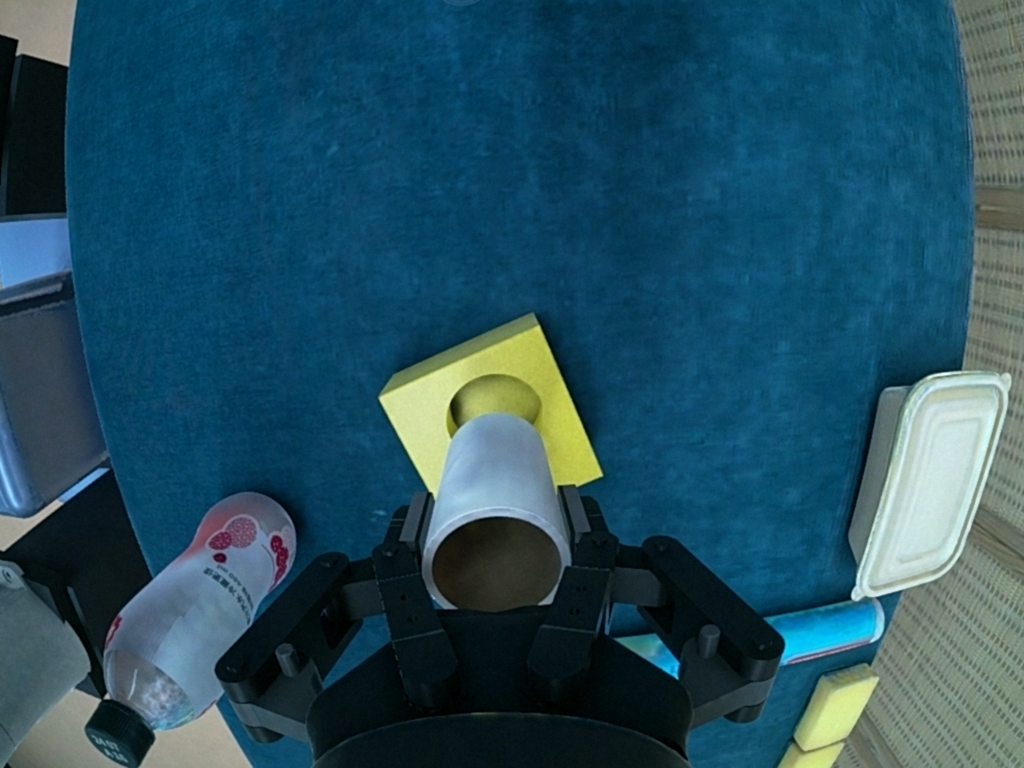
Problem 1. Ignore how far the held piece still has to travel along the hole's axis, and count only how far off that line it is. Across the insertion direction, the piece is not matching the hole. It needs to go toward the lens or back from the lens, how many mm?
Toward the lens, 8.6 mm.

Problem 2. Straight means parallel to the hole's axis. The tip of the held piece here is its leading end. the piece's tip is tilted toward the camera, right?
no

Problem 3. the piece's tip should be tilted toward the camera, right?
yes

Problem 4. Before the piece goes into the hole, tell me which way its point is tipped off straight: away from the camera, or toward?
Away
